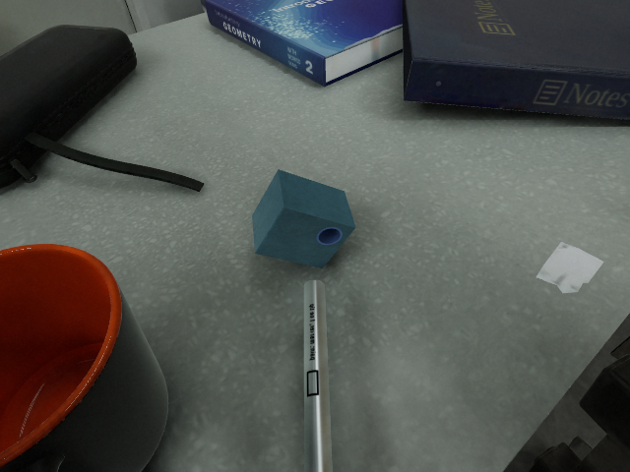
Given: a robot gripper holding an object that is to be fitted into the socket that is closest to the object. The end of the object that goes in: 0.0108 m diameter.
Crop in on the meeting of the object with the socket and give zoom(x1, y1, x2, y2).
zoom(200, 210, 380, 390)
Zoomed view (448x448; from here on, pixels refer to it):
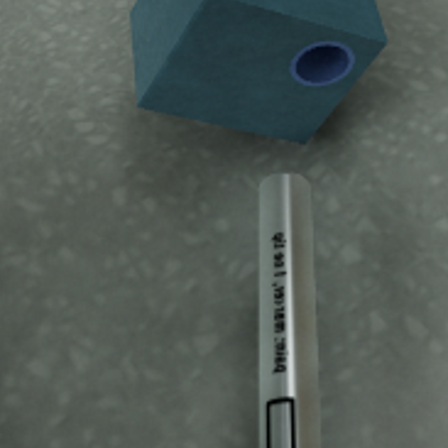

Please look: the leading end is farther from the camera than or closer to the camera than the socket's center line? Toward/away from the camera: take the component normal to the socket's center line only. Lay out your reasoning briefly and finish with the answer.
Leading end at [284, 184], socket at [322, 64]
Gap along the axis ≈ 33.0 mm
Pushed straight in, it lands at [262, 68]
Its miss has a component of 9.1 px closer to the camera
Scale that way ≈ 2.89 px/mm
Offset = 9.1 / 2.89 = 3.1 mm
Answer: closer

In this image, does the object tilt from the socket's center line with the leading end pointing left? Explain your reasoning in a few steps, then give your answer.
Leading end at [284, 184]
50 mm back along its center line: [290, 421]
If it were straight, that would be at [329, 416]
The difference has a component of 39.6 px left
At about 5.75 px/mm, that's 39.6 / 5.75 = 6.9 mm
Its tail end leans asin(6.9 / 50) = 8° that way, so its leading end points right
Answer: no

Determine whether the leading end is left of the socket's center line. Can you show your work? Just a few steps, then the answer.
Leading end at [284, 184], socket at [322, 64]
Gap along the axis ≈ 33.0 mm
Pushed straight in, it lands at [262, 68]
Its miss has a component of 59.8 px left
Scale that way ≈ 4.34 px/mm
Offset = 59.8 / 4.34 = 13.8 mm
Answer: yes
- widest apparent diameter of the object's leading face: 52 px
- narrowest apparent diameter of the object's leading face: 30 px
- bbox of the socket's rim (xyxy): [295, 45, 349, 82]
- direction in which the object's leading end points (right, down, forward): [-0.02, -0.75, 0.67]
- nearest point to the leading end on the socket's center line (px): [351, 178]
